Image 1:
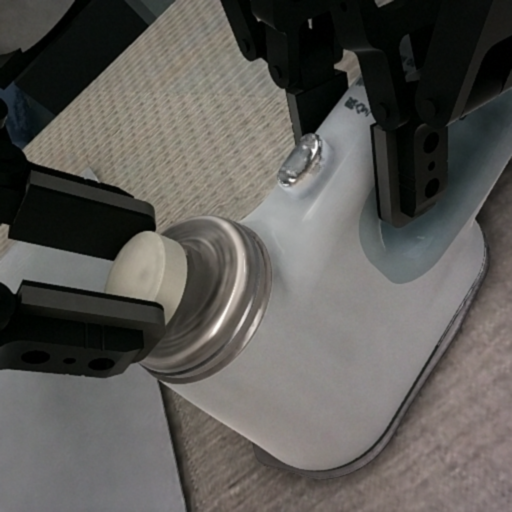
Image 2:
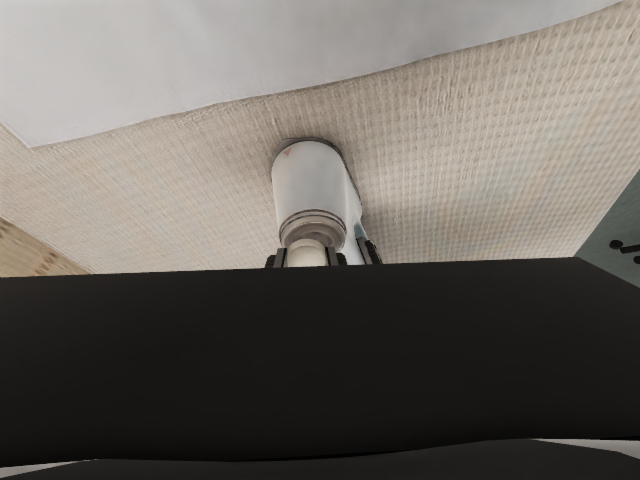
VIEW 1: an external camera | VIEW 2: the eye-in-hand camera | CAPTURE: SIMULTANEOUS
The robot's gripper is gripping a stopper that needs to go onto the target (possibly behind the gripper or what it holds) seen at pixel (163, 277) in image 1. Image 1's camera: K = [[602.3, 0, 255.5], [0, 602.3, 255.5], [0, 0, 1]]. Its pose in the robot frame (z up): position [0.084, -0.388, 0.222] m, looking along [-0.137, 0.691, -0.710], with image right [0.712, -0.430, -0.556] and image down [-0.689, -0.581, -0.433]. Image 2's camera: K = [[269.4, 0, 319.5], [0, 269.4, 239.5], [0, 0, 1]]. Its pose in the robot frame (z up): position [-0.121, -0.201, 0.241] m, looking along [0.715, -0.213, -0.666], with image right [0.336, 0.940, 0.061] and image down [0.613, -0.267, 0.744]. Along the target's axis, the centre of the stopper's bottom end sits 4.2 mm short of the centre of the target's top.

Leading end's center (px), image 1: (154, 288)
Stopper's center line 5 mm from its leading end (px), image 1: (140, 283)
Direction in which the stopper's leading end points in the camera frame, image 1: [0.71, 0.32, 0.62]
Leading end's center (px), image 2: (306, 254)
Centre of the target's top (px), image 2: (313, 250)
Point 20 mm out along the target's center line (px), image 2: (315, 270)
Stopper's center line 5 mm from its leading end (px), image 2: (306, 258)
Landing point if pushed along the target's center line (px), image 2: (306, 250)
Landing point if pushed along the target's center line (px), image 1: (164, 293)

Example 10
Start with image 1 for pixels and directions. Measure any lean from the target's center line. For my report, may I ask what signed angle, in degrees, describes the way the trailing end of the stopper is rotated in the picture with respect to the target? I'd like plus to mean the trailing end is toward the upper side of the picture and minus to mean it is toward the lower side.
-9°

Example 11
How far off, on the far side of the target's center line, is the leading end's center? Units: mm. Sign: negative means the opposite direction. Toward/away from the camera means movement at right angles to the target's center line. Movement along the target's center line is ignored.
-4.3

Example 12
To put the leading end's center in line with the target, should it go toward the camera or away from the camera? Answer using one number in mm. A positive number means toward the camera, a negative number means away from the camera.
-4.3

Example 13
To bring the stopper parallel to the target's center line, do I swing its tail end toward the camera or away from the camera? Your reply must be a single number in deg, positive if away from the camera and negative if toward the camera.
-8

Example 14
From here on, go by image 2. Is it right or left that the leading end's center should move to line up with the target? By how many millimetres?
Right, 6.0 mm

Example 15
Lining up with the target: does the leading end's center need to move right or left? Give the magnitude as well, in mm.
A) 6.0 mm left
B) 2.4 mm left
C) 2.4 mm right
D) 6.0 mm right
D

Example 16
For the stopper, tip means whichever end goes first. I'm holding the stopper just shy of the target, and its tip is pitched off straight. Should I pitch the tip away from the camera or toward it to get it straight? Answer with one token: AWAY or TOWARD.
TOWARD

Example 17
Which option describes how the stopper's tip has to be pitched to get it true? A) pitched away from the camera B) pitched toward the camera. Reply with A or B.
B
